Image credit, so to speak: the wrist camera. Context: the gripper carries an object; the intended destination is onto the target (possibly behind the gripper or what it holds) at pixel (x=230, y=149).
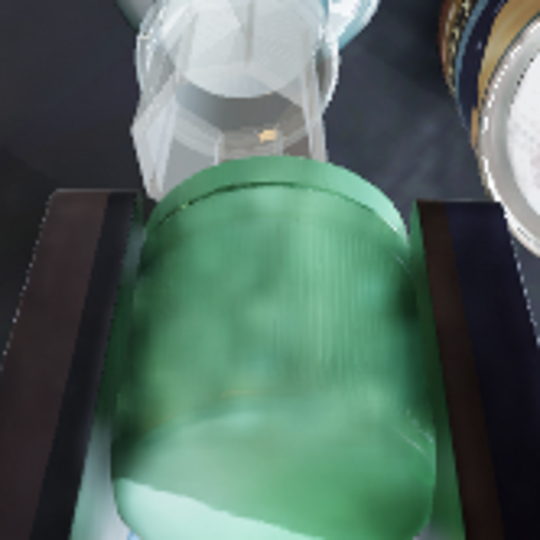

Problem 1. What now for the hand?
Swing the object's tail end 12 degrees nearer to the camera, pivoting on its leading end. Shift the object 5 mm to the left and 4 mm nearer to the camera. Then guide it straight on.
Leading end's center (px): (274, 252)
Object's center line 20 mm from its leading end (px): (273, 464)
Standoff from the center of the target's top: 11 mm
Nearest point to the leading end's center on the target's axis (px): (225, 211)
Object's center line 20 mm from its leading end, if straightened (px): (275, 425)
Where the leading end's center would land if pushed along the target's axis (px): (274, 187)
